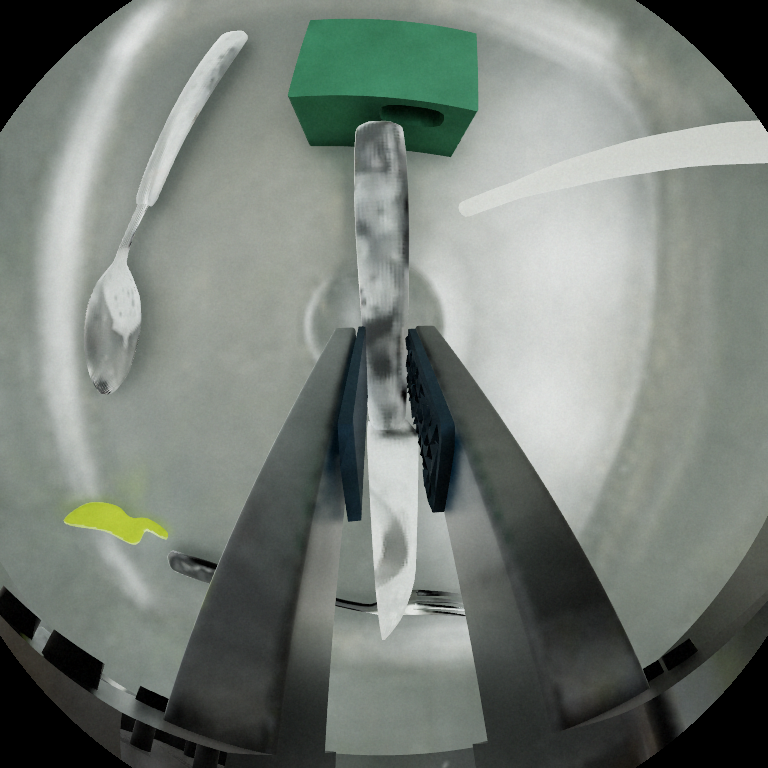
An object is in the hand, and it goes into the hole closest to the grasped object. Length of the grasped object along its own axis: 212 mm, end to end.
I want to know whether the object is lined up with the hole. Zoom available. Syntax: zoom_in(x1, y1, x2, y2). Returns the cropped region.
zoom_in(240, 50, 460, 270)
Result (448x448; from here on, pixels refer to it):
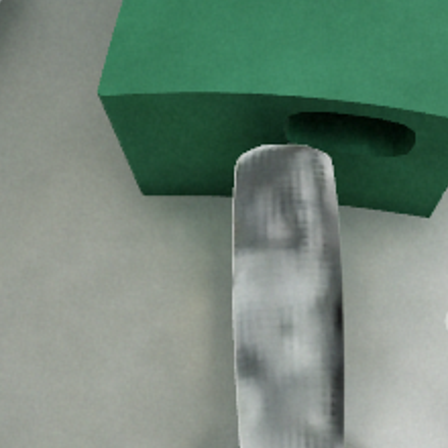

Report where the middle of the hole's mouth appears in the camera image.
[349, 134]

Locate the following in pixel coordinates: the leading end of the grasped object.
[283, 151]

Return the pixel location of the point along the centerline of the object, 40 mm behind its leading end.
[289, 367]

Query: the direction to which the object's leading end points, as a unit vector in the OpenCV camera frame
[-0.02, -0.98, -0.19]

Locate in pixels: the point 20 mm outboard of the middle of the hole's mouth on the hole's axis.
[340, 235]

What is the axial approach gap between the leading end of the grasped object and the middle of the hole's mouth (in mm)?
3 mm

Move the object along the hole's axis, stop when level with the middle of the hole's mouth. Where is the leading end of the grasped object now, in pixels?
[285, 136]

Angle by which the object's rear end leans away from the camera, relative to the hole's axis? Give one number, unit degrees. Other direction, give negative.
-4

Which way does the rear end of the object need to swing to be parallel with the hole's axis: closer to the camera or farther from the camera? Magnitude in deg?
Farther, 4°

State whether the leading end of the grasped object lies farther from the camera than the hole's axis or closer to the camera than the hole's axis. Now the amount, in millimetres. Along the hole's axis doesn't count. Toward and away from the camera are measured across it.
Farther, 3 mm

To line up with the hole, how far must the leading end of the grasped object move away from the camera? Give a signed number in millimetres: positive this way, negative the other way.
-3

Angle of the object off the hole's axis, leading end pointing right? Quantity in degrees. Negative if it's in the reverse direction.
-6

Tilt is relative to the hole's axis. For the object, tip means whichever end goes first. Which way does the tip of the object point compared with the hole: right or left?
Left
